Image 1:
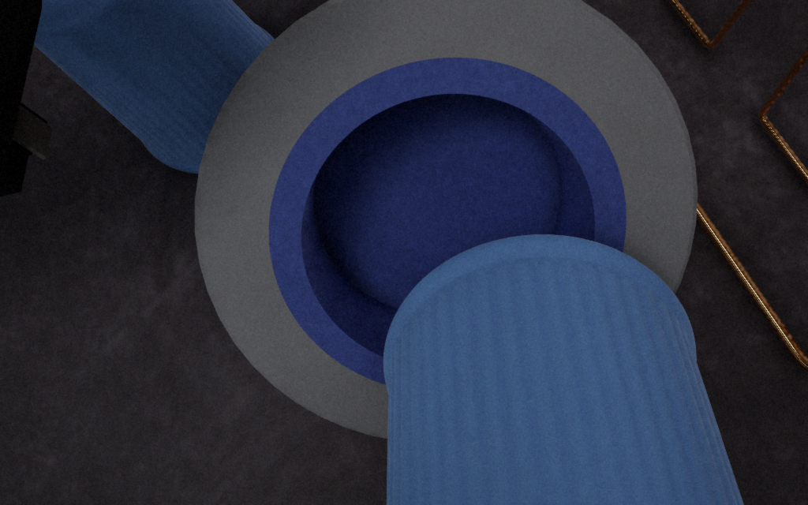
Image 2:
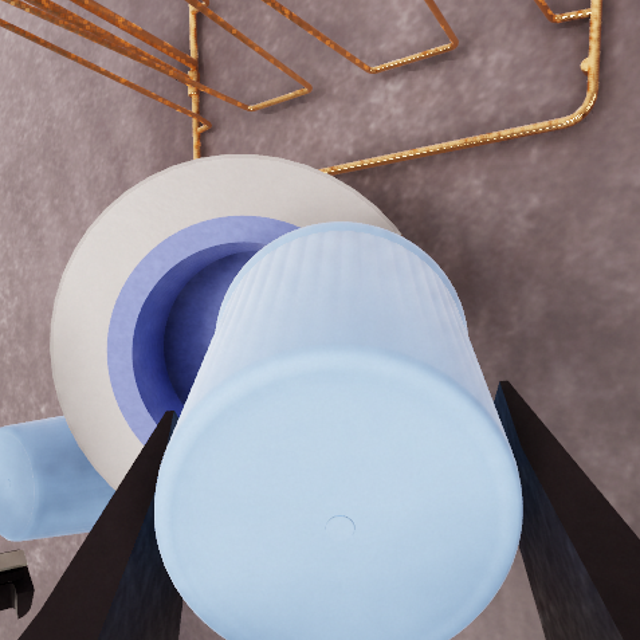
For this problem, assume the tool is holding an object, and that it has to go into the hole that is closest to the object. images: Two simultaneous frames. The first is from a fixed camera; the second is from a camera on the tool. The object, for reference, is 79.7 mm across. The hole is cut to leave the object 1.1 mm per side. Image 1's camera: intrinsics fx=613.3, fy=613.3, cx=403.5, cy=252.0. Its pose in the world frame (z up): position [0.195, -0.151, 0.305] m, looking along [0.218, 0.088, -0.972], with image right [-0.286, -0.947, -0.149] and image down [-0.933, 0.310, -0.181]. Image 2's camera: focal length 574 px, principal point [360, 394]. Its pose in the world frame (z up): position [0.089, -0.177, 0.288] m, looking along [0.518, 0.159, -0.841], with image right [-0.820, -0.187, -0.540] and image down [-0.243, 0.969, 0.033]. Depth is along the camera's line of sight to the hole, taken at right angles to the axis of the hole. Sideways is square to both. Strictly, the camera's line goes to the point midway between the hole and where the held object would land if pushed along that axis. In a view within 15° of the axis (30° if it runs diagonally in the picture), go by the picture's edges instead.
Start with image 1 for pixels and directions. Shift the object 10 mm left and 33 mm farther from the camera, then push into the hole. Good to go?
Not yet. That move goes the wrong way. Swing the object's back end 9 deg right, pivoting on its leading end. Shift the object 10 mm left and 33 mm closer to the camera. Then guide it straight in.
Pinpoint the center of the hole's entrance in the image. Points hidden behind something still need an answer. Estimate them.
[448, 243]
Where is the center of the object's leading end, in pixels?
[534, 368]
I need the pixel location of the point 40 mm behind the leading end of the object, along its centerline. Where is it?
[551, 489]
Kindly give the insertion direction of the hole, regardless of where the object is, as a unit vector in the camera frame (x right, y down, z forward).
[-0.04, -0.38, 0.92]
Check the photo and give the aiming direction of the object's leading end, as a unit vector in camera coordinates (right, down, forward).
[0.10, -0.46, 0.88]
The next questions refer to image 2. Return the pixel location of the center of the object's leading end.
[342, 352]
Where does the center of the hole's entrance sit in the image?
[248, 360]
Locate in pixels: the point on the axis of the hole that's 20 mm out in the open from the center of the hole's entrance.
[237, 366]
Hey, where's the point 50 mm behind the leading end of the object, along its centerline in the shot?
[341, 405]
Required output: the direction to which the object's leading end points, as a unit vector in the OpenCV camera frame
[-0.03, -0.32, 0.95]
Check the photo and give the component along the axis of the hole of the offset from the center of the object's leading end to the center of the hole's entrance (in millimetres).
22 mm
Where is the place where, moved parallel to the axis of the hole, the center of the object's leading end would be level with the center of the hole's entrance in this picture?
[342, 346]
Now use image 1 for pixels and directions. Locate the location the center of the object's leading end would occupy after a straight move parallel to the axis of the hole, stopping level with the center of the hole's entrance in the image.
[516, 327]
